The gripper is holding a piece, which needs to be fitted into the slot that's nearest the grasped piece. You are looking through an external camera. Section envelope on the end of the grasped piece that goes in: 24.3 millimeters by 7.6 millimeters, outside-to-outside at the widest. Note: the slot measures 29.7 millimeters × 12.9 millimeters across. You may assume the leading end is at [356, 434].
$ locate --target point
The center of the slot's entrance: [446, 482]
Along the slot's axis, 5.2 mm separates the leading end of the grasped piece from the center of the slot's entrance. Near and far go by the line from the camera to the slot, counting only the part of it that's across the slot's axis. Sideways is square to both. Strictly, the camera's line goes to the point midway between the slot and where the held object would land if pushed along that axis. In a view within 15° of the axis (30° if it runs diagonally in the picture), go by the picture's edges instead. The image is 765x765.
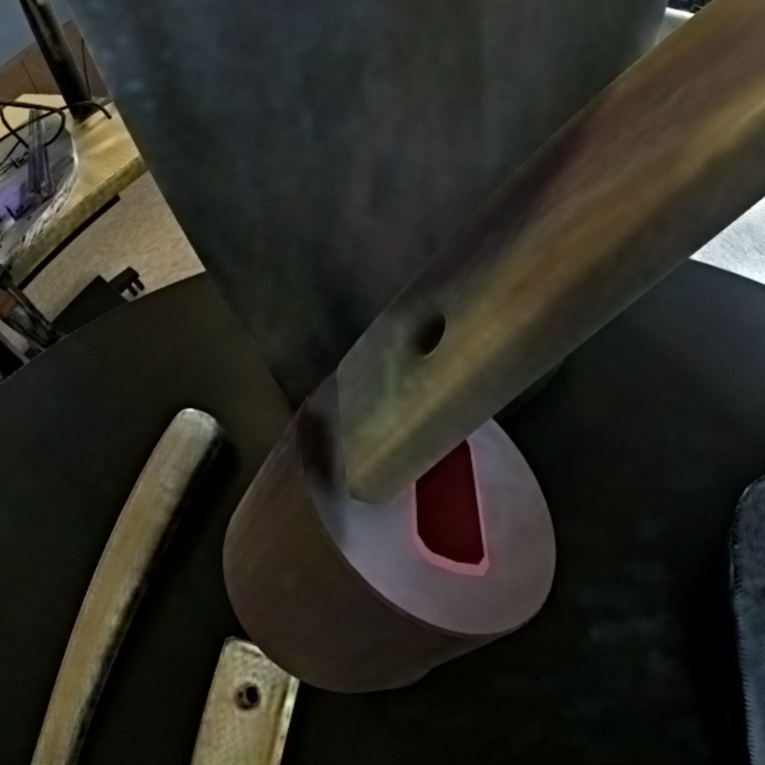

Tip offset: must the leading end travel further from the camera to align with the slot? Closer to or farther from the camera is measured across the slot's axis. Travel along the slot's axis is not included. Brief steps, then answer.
Leading end at [356, 434], slot at [446, 482]
Gap along the axis ≈ 5.2 mm
Pushed straight in, it lands at [339, 454]
Its miss has a component of 58.3 px nearer to the camera
Scale that way ≈ 4.24 px/mm
Offset = 58.3 / 4.24 = 13.7 mm
Final answer: yes

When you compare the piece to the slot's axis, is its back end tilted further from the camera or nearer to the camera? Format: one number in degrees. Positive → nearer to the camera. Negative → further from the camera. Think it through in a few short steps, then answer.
Leading end at [356, 434]
50 mm back along its center line: [639, 146]
If it were straight, that would be at [638, 146]
The difference has a component of 0.6 px nearer to the camera
At about 1.62 px/mm, that's 0.6 / 1.62 = 0.4 mm
Its back end leans asin(0.4 / 50) = 0° that way
Final answer: 0

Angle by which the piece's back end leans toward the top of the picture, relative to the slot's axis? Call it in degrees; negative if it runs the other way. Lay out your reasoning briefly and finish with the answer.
Leading end at [356, 434]
50 mm back along its center line: [639, 146]
If it were straight, that would be at [638, 146]
The difference has a component of 1.3 px toward the bottom of the picture
At about 10.34 px/mm, that's 1.3 / 10.34 = 0.1 mm
Its back end leans asin(0.1 / 50) = 0° that way
Final answer: 0

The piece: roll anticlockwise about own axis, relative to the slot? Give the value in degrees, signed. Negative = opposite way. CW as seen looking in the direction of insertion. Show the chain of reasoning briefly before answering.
Across its leading end, its midline runs from [335, 429] to [375, 439]
Matched to the slot, that would run from [335, 426] to [375, 442]
So it's rolled about 10° anticlockwise
Final answer: +10
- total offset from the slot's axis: 20.2 mm
